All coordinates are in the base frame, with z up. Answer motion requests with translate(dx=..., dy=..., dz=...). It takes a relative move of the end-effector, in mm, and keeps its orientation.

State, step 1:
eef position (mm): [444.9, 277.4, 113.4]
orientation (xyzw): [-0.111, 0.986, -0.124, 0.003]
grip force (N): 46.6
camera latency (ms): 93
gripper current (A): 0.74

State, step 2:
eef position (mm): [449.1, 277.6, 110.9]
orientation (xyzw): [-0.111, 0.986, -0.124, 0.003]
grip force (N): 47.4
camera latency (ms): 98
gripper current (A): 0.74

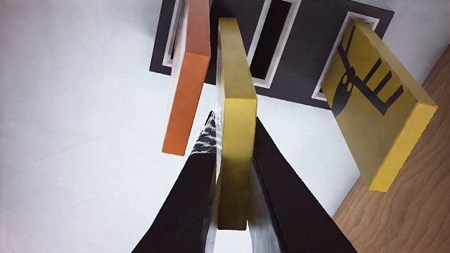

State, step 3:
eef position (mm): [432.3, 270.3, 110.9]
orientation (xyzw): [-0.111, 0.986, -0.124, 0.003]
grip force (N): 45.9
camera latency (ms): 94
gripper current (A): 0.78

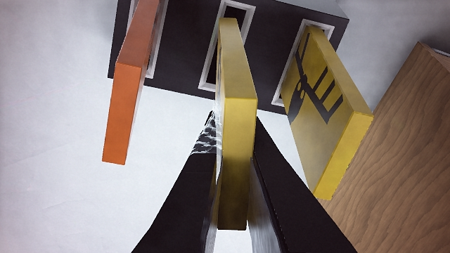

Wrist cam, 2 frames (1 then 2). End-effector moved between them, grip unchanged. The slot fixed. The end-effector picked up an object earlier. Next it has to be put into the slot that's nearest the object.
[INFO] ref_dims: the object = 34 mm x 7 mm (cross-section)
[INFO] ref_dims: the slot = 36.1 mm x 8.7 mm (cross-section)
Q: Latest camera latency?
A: 94 ms
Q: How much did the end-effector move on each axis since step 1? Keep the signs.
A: [-12.6, -7.1, -2.5]
